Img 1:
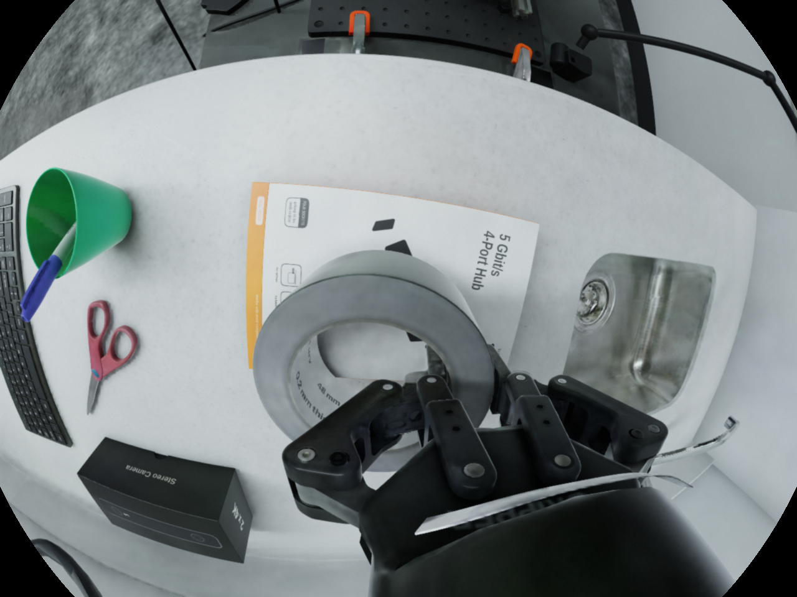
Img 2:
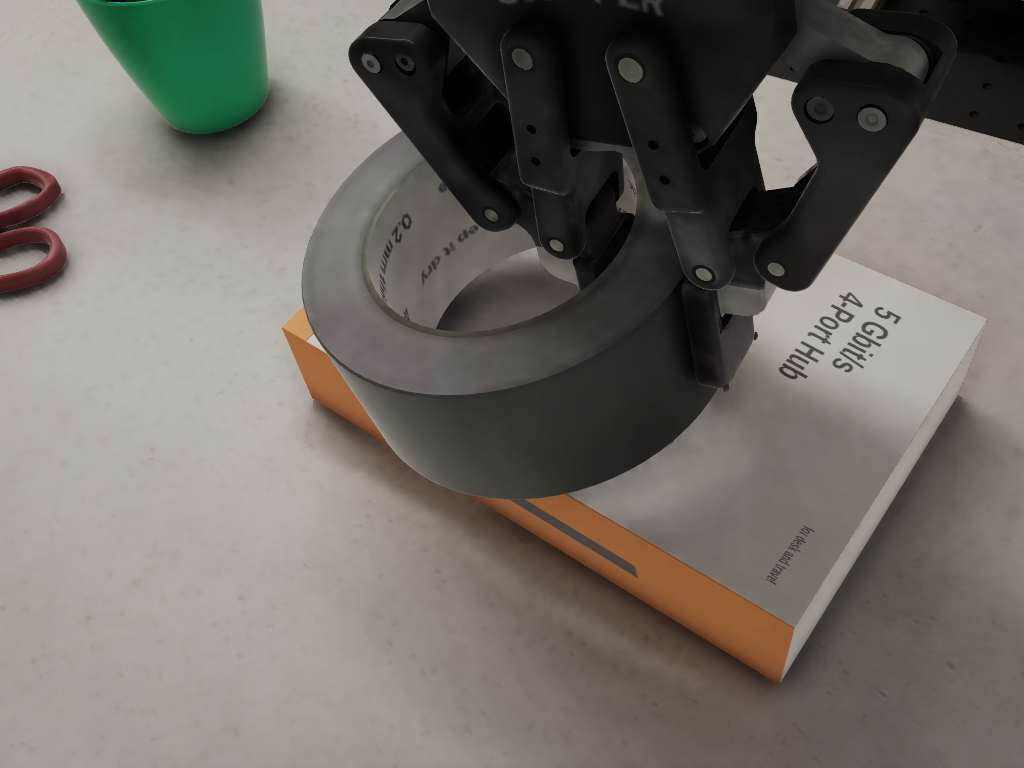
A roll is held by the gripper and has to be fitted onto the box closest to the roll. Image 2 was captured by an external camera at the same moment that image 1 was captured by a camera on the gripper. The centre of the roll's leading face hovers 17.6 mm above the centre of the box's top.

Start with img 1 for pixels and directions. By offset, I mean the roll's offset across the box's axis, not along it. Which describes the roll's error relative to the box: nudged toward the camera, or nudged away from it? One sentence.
It's nudged away from the camera.

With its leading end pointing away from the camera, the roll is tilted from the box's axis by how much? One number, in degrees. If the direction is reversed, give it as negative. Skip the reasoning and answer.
0

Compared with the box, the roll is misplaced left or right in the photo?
Left

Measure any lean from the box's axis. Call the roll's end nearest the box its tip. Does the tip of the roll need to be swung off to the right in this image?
No.

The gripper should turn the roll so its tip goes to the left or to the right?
So the tip goes to the left.
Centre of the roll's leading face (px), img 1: (378, 345)
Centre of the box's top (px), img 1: (394, 295)
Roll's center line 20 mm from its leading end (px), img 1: (375, 363)
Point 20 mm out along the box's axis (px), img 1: (399, 304)
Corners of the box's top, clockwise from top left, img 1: (251, 181), (540, 223), (502, 381), (248, 369)
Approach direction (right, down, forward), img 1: [-0.16, -0.28, 0.95]
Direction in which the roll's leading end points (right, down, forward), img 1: [0.03, -0.34, 0.94]
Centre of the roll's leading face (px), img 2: (546, 334)
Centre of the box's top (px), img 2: (621, 323)
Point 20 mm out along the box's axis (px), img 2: (620, 282)
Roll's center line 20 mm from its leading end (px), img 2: (528, 292)
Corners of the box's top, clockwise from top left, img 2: (279, 327), (502, 110), (990, 317), (794, 630)
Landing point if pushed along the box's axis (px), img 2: (550, 368)
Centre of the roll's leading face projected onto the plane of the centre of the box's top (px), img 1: (375, 334)

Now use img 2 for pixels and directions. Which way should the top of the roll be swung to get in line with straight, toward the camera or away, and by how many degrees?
Toward the camera, 2°

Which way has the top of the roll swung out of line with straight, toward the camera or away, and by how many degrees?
Away from the camera, 2°
